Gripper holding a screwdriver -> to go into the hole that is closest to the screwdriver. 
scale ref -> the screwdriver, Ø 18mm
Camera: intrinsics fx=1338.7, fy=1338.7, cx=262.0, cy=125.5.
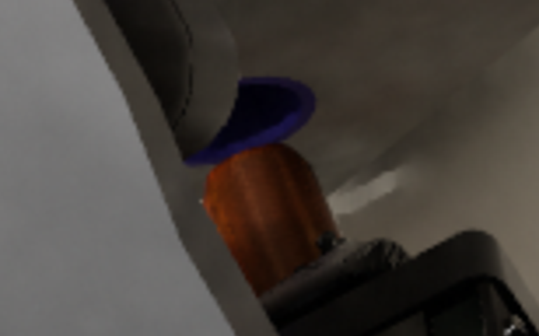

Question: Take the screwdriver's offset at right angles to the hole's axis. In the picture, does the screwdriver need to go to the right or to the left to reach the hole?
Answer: It needs to go to the left.
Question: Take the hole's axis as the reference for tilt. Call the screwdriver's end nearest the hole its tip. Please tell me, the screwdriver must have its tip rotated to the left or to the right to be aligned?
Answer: To the right.
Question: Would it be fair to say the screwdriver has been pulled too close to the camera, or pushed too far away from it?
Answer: pushed
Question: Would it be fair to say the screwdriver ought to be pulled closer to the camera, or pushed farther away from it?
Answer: pulled
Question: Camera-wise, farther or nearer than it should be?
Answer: Farther
